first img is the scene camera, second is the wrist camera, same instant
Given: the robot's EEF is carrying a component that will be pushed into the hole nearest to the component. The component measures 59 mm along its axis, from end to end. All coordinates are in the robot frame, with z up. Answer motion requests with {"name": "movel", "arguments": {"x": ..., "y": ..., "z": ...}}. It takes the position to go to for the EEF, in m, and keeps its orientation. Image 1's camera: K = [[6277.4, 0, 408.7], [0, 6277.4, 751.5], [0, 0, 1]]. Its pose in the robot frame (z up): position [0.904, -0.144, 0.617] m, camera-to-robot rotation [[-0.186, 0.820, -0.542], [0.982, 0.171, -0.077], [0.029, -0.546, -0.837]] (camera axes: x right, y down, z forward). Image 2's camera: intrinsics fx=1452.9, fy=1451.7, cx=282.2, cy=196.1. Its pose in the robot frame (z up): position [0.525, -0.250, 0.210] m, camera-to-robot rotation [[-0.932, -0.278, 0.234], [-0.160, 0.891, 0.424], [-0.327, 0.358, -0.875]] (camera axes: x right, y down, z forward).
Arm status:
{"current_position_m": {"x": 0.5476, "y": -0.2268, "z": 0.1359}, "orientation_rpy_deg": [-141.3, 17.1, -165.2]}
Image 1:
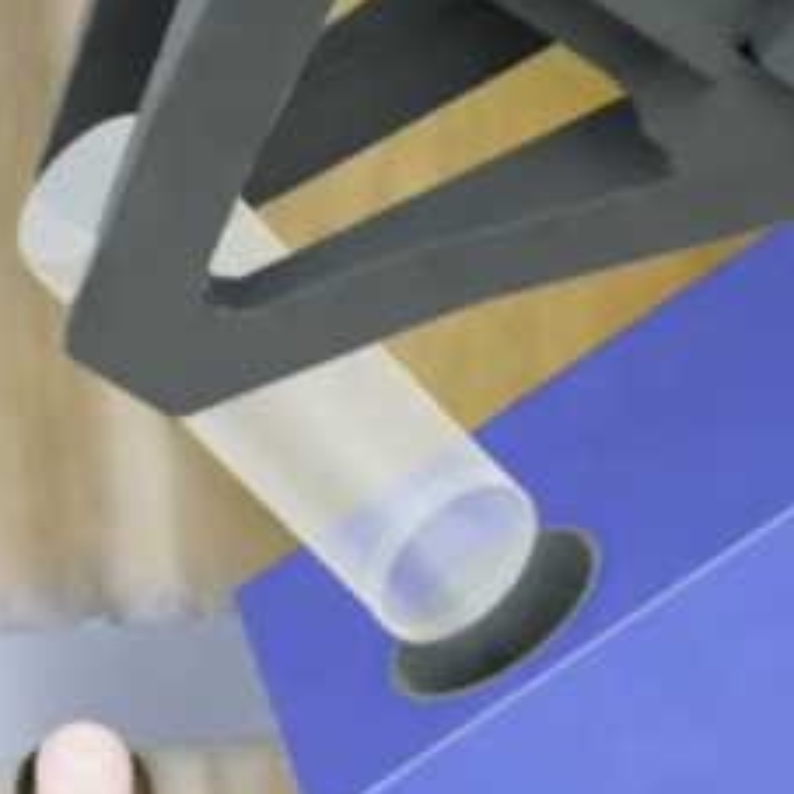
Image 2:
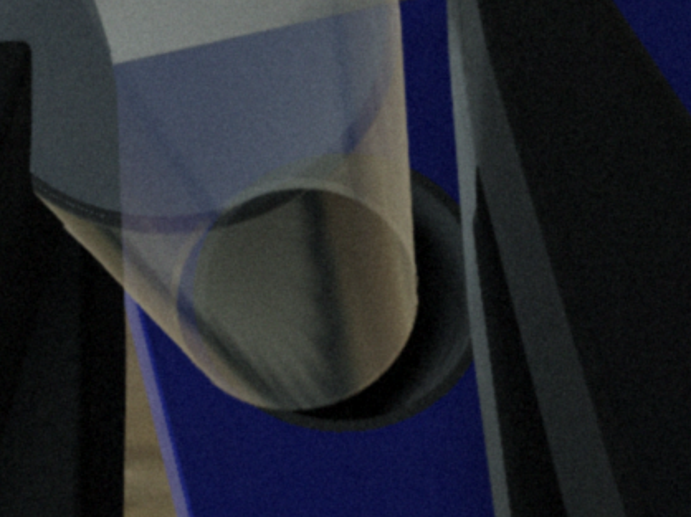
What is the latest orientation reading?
[-141.3, 17.1, -165.2]
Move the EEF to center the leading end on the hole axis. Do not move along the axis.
{"name": "movel", "arguments": {"x": 0.5434, "y": -0.2289, "z": 0.1326}}
